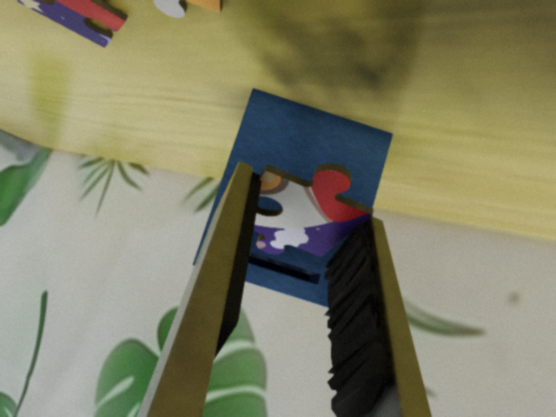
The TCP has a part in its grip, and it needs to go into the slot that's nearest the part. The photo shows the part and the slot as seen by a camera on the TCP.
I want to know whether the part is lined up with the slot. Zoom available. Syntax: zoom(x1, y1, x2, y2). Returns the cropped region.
zoom(160, 100, 390, 330)
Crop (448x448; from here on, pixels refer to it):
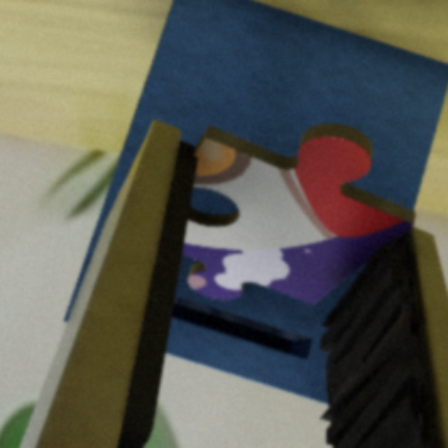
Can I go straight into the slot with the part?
Not yet. Swing the part's back end 17° to the left and 18° toward the bottom of the picture, pivoting on its leading end. Move the part 4.2 mm to the right and 5.0 mm toward the bottom of the picture. Then push it straight in.
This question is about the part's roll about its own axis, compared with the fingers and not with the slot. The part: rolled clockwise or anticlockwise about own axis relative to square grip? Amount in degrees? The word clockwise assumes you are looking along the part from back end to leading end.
0°
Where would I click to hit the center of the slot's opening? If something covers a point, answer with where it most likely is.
[226, 323]
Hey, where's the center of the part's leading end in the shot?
[206, 290]
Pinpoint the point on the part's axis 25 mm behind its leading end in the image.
[266, 227]
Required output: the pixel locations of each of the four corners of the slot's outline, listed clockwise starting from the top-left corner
[146, 286], [312, 339], [306, 359], [139, 306]
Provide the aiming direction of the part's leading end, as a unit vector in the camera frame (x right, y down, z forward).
[-0.36, 0.44, 0.82]
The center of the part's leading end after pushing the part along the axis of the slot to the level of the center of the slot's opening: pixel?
[203, 295]
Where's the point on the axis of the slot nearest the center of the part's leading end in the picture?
[232, 320]
